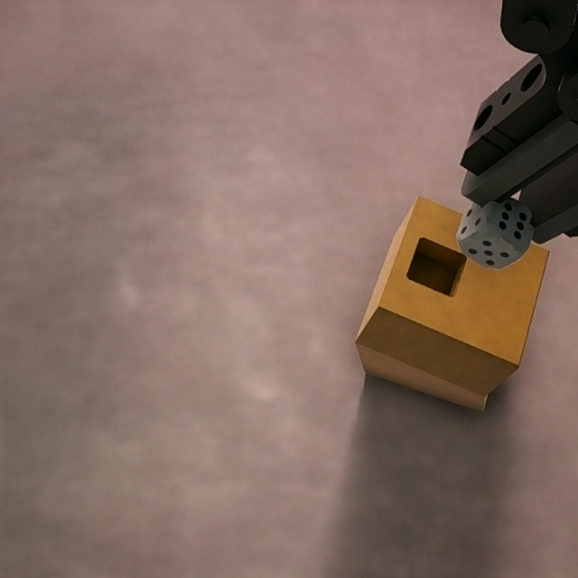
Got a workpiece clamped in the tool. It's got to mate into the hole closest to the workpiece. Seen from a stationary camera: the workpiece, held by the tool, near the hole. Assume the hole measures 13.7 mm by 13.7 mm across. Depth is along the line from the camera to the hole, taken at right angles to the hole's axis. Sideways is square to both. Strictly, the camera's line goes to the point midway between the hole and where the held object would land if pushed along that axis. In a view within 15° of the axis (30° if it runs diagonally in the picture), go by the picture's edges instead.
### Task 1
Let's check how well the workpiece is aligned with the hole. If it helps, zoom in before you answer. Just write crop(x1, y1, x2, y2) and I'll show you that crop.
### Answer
crop(338, 120, 578, 360)
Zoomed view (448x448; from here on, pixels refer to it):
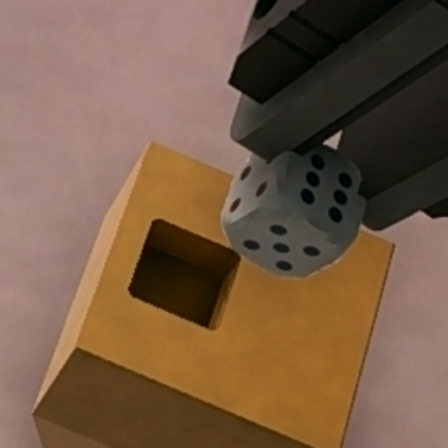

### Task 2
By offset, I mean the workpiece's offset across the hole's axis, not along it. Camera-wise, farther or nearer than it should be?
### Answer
Nearer

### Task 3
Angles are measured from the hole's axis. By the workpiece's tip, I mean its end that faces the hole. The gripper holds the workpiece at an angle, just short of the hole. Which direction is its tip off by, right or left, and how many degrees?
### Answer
Left, 15 degrees

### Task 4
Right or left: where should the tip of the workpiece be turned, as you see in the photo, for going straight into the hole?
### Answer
right

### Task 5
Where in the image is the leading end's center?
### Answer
[262, 225]

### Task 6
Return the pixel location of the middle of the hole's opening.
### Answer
[185, 273]

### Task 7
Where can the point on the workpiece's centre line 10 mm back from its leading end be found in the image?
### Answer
[313, 195]

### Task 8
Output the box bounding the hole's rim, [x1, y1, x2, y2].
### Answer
[126, 216, 242, 333]

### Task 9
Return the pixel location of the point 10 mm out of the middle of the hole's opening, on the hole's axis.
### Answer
[209, 240]

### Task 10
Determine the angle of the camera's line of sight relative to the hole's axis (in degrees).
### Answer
33

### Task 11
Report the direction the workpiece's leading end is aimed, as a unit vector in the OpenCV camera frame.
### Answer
[-0.42, 0.31, 0.85]

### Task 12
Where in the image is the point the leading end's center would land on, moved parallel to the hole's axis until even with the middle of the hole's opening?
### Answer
[195, 310]
